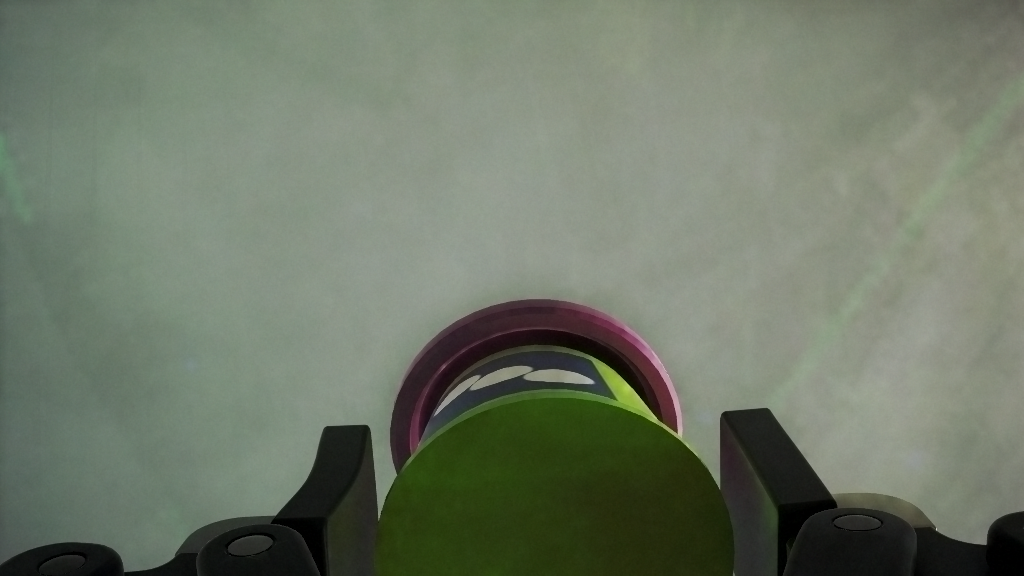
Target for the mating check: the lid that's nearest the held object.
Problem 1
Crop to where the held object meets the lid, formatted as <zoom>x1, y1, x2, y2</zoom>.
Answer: <zoom>260, 146, 690, 576</zoom>
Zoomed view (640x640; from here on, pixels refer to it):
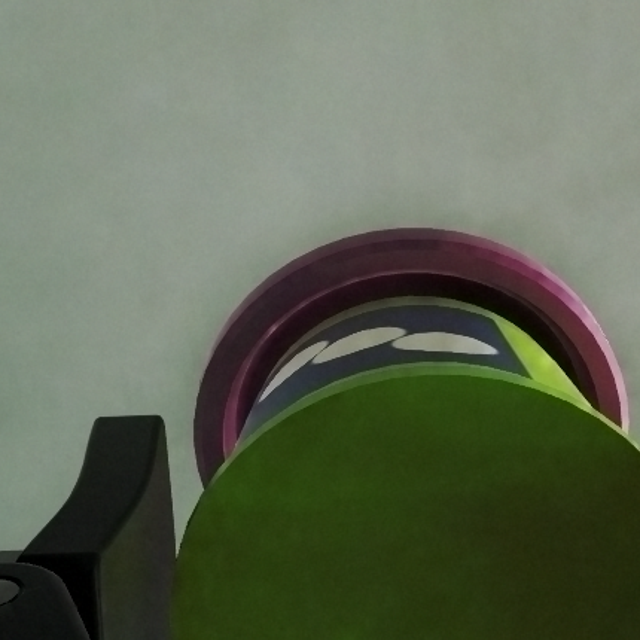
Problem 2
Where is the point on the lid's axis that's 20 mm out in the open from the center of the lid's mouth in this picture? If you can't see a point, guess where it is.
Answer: x=417, y=516
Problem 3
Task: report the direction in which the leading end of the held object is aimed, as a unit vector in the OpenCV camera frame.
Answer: [0.01, -0.21, 0.98]
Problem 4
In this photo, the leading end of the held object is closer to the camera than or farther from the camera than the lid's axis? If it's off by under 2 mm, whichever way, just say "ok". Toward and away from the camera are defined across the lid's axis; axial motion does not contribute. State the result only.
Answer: ok
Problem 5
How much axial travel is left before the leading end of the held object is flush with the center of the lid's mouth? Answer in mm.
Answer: 2.8 mm
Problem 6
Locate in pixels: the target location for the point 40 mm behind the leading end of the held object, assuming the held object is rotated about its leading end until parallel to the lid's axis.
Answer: x=428, y=622
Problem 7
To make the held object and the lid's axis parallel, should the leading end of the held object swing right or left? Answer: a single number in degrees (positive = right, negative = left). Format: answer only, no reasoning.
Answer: -1
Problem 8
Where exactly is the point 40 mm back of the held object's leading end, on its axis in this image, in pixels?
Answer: x=417, y=590
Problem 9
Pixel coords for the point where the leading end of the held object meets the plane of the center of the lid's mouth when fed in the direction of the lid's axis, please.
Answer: x=413, y=431
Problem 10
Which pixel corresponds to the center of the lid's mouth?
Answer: x=411, y=437
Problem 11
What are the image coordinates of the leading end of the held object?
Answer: x=413, y=441
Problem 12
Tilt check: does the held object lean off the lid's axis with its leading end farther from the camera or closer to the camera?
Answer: farther
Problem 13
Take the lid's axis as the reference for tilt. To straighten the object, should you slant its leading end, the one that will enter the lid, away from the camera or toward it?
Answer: toward
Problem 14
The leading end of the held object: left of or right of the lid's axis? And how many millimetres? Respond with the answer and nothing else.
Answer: right, 0.3 mm
